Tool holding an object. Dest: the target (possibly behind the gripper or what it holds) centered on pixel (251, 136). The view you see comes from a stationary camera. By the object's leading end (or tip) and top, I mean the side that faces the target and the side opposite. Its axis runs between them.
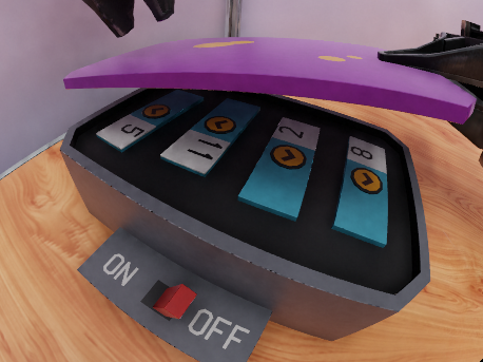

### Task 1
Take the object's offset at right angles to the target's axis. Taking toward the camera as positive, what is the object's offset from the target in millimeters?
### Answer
-27 mm

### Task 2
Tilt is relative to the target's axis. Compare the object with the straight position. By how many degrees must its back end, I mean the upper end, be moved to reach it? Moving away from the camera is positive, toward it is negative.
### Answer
-5.1°

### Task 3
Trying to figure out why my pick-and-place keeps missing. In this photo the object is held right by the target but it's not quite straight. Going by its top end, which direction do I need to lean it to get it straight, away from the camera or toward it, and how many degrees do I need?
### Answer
Toward the camera, 5.1°

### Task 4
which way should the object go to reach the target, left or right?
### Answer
right

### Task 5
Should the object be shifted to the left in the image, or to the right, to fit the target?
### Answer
It should be shifted to the right.

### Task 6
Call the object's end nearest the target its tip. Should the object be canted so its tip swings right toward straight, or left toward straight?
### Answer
Left
